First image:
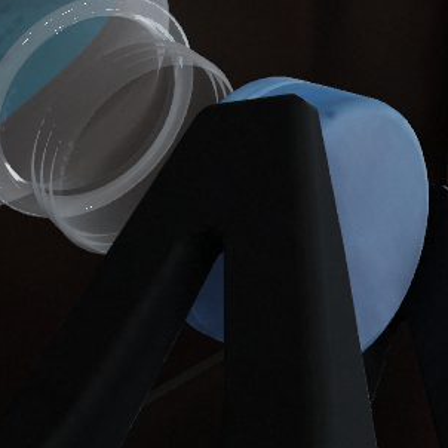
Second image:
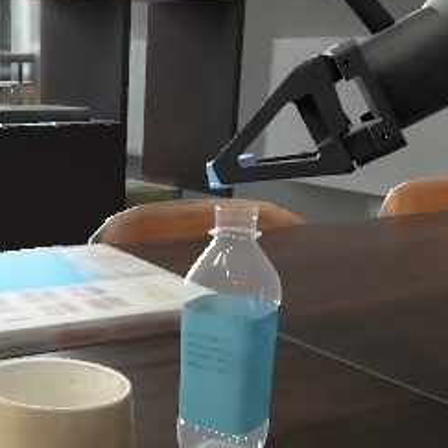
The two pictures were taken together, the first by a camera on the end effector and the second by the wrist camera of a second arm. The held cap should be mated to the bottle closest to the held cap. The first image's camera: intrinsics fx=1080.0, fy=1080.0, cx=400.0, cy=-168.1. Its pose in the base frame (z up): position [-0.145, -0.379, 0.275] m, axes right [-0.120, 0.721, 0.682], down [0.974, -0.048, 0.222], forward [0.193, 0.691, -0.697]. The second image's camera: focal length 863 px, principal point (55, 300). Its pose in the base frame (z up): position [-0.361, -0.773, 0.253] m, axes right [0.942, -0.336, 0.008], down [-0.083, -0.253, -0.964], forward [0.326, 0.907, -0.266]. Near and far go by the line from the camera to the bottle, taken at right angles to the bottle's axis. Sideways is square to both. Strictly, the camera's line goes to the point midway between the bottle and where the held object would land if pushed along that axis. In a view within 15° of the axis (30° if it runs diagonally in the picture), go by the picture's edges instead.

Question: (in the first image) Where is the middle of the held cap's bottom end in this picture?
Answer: (256, 202)
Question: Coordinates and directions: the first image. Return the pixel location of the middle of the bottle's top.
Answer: (154, 157)
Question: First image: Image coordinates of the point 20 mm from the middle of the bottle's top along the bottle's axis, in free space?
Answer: (246, 233)
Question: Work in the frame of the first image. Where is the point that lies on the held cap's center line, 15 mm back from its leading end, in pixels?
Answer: (349, 235)
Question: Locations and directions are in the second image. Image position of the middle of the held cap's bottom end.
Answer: (234, 183)
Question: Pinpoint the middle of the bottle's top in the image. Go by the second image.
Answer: (236, 206)
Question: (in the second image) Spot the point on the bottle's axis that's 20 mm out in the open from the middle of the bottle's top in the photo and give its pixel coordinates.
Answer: (238, 174)
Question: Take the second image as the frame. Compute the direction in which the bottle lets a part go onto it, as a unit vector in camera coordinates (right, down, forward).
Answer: [-0.01, 0.96, 0.27]
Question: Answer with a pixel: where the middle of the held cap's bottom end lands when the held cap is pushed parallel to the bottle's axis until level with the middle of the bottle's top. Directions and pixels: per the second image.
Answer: (233, 205)
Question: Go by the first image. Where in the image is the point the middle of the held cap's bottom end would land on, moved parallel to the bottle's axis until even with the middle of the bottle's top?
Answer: (194, 154)
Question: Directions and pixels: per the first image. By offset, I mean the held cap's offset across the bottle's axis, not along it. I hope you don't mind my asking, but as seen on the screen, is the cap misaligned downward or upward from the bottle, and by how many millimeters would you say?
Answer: Upward, 3 mm
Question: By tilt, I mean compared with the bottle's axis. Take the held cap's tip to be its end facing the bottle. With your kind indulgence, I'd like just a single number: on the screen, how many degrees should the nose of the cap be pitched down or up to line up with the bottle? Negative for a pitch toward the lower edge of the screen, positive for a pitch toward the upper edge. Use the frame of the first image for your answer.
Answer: +13°
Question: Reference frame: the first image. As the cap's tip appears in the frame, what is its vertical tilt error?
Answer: Tip tilted down
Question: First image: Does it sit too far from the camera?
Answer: Yes.
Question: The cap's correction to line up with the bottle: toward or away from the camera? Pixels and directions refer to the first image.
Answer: Toward
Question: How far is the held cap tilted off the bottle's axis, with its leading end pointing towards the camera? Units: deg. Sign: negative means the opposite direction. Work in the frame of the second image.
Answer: 1
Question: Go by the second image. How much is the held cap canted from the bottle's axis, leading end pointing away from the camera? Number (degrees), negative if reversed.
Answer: -1
